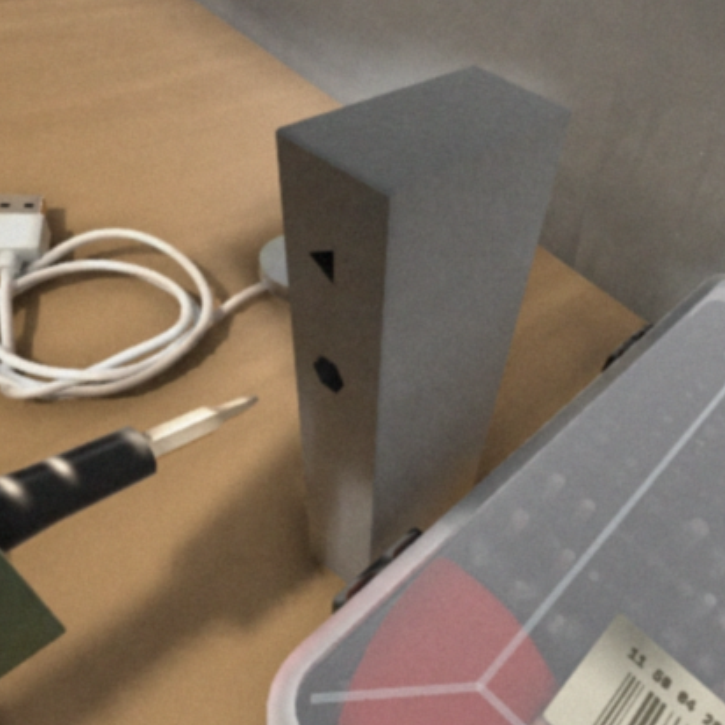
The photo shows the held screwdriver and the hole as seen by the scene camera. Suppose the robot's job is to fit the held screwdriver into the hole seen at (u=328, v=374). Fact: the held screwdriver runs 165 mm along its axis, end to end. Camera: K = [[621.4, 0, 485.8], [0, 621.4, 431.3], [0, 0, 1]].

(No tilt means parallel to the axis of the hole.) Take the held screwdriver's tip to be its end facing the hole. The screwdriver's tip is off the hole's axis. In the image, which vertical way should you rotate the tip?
Up
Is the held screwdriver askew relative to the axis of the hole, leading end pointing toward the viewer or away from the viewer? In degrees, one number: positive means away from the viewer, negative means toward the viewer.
9
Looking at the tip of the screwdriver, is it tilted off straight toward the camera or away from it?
Away
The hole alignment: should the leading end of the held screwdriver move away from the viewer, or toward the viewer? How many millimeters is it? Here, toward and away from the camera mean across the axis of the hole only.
6.8 mm toward
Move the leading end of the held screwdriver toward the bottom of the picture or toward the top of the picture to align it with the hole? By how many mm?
2.8 mm down
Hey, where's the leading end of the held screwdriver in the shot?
(256, 398)
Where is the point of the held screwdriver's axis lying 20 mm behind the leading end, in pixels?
(128, 456)
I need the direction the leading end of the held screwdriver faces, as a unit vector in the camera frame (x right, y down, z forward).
[0.54, -0.41, 0.73]
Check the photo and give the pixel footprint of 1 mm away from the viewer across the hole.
3.3
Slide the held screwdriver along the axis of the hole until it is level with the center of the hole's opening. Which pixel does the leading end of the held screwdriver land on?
(299, 370)
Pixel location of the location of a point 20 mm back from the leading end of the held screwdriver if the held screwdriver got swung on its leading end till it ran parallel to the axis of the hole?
(133, 476)
